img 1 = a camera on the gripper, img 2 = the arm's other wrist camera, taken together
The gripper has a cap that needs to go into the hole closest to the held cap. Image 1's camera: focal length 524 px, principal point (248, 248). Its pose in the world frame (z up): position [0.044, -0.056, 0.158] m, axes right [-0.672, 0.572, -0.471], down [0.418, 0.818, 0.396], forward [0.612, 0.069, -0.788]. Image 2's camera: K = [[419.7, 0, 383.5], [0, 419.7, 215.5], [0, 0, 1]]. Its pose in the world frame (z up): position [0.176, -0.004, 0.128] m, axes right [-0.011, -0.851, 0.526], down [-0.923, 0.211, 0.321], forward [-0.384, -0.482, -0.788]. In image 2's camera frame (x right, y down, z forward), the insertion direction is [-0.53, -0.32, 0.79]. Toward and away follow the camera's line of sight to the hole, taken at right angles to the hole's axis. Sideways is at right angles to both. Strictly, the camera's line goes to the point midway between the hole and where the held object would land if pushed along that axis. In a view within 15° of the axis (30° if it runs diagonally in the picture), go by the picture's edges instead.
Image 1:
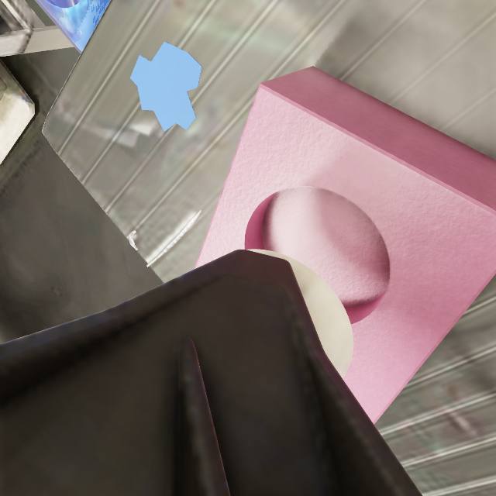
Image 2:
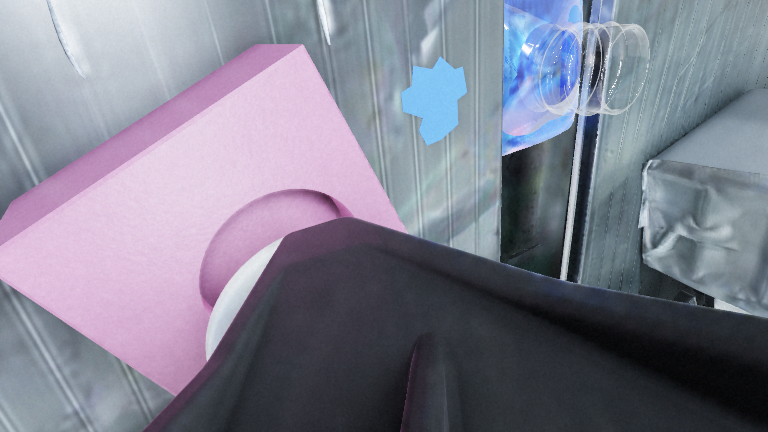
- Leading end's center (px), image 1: (271, 325)
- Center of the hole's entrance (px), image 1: (312, 260)
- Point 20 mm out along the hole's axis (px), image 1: (282, 293)
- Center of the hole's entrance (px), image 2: (290, 270)
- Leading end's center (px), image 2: (316, 321)
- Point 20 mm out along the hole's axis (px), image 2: (322, 309)
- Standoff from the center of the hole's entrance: 2.7 cm
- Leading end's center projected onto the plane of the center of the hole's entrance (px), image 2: (272, 265)
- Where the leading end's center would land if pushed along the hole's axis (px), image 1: (313, 276)
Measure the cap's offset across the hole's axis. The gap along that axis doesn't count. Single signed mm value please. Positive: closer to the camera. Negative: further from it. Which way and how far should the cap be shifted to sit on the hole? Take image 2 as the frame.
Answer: -4
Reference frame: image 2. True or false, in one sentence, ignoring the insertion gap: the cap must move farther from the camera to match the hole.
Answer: True, it must move farther from the camera.
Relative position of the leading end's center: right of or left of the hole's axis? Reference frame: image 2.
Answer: Left
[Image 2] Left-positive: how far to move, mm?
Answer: -3 mm
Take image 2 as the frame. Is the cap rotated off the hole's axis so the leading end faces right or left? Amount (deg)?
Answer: Right, 0.8°
